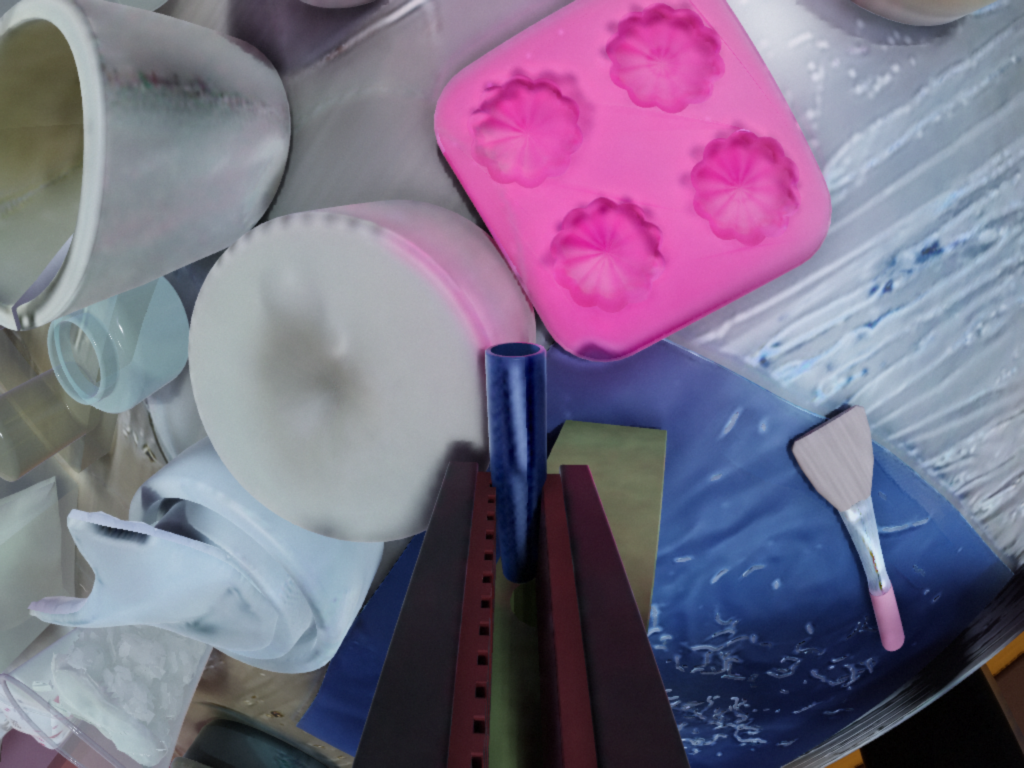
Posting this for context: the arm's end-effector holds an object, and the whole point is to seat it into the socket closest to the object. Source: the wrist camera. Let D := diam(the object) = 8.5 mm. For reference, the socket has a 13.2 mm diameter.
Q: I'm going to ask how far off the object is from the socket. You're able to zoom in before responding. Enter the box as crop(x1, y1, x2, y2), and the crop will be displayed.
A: crop(320, 350, 620, 650)
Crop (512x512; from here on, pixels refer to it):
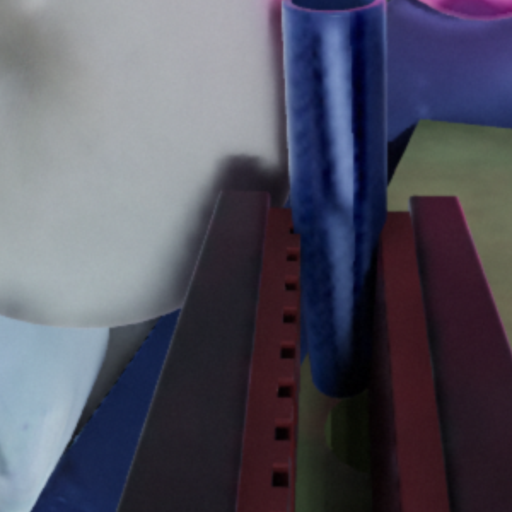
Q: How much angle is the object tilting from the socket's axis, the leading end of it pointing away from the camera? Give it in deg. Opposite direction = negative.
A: -3
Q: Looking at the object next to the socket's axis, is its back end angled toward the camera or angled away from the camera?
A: away
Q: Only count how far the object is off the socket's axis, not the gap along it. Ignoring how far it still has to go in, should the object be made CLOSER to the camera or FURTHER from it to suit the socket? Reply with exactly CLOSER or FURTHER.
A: CLOSER
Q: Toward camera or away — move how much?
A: 1.9 mm toward the camera.
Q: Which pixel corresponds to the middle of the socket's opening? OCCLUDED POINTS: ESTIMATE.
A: (389, 429)
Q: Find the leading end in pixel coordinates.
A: (343, 385)
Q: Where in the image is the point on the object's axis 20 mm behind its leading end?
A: (338, 214)
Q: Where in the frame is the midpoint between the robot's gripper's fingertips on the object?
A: (336, 311)
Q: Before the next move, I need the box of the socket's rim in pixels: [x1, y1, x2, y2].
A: [324, 386, 453, 475]
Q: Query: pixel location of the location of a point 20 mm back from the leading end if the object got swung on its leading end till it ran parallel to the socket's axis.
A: (341, 220)
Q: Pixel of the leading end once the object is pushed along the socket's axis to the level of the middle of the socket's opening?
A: (343, 416)
